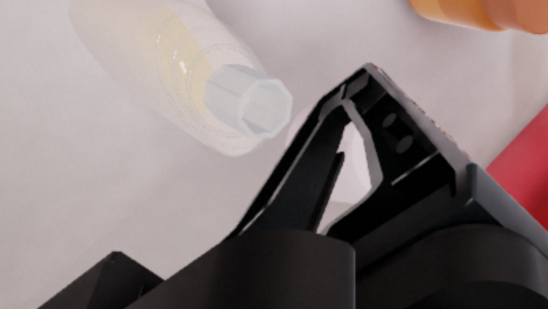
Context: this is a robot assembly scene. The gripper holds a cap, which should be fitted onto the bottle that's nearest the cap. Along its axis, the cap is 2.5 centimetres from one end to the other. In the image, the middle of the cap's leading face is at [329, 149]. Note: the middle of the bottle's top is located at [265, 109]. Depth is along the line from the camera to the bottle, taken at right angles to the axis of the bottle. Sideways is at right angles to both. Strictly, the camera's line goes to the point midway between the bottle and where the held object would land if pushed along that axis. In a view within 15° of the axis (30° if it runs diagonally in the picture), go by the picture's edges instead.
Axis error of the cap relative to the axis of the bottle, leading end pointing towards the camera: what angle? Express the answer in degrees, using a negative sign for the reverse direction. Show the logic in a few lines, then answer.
Leading end at [329, 149]
10 mm back along its center line: [355, 149]
If it were straight, that would be at [356, 164]
The difference has a component of 6.2 px nearer to the camera
At about 3.76 px/mm, that's 6.2 / 3.76 = 1.6 mm
Its rear end leans asin(1.6 / 10) = 9° that way, so its leading end points further from the camera
Final answer: -9
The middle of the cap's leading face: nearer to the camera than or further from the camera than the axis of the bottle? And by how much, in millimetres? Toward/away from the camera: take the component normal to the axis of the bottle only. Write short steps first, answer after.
Leading end at [329, 149], bottle at [265, 109]
Gap along the axis ≈ 36.4 mm
Pushed straight on, it lands at [247, 108]
Its miss has a component of 15.8 px nearer to the camera
Scale that way ≈ 3.34 px/mm
Offset = 15.8 / 3.34 = 4.7 mm
Final answer: Nearer, 4.7 mm
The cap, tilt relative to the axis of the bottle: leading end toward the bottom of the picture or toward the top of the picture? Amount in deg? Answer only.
Down, 14°
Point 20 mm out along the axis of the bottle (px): [307, 129]
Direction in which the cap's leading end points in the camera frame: [-0.54, 0.05, 0.84]
